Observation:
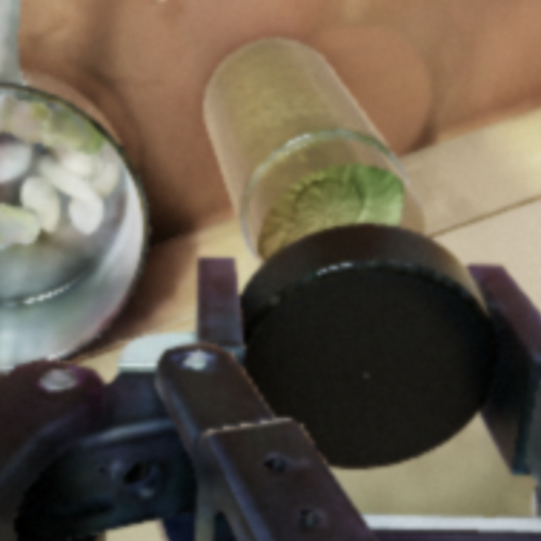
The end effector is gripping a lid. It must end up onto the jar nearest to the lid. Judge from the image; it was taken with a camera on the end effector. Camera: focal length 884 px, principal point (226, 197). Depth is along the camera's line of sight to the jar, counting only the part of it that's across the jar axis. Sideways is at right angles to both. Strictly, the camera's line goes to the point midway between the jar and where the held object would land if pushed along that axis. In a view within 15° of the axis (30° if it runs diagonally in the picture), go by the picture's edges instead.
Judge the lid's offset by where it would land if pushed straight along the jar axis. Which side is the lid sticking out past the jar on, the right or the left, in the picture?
left

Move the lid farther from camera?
Yes

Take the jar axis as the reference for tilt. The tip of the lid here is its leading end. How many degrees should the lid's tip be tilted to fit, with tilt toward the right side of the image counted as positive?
-6.9°
